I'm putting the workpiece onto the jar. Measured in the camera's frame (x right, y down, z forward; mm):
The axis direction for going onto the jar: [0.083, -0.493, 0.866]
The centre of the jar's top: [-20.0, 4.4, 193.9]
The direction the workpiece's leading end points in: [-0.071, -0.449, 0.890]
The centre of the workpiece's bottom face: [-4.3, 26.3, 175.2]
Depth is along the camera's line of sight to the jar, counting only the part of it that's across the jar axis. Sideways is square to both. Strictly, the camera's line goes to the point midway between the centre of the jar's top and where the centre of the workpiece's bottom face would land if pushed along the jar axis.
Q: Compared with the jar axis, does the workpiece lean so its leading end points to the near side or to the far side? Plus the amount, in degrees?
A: 5° to the far side
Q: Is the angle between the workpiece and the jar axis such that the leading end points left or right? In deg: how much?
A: 8° left
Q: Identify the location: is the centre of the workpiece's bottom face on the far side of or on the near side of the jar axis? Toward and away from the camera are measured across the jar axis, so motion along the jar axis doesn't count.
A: Far side
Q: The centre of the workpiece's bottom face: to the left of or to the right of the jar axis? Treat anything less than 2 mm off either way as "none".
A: Right
